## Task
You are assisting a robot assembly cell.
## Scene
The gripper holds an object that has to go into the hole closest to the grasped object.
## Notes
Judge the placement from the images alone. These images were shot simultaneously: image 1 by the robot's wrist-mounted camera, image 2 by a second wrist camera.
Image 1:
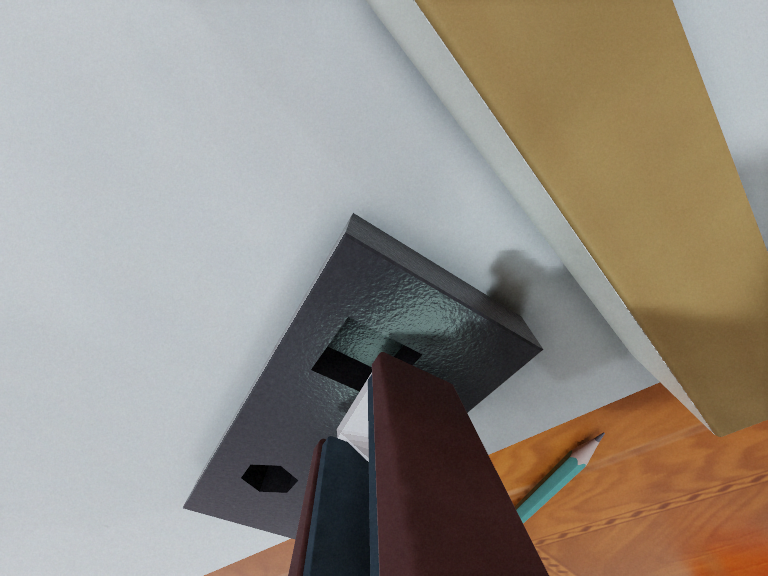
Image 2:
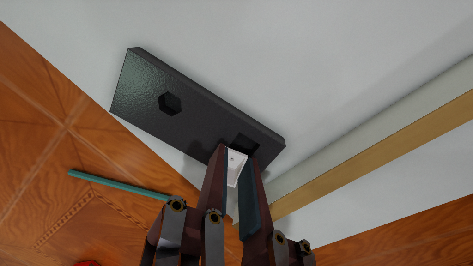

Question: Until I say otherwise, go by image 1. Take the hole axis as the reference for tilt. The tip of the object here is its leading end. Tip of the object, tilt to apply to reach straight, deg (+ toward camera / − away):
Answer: 3°

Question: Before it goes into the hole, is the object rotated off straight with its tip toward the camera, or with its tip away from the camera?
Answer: It's rotated with its tip away from the camera.

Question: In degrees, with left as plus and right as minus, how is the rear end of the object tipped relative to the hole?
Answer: -14°

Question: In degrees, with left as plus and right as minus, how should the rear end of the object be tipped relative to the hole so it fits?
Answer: +14°

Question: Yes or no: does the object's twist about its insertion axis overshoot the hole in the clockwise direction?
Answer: No

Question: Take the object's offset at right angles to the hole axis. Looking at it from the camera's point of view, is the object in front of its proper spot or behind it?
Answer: behind

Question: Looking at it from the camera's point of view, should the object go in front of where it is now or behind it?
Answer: front

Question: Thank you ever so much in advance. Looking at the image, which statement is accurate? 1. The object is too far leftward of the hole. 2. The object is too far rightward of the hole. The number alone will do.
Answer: 2
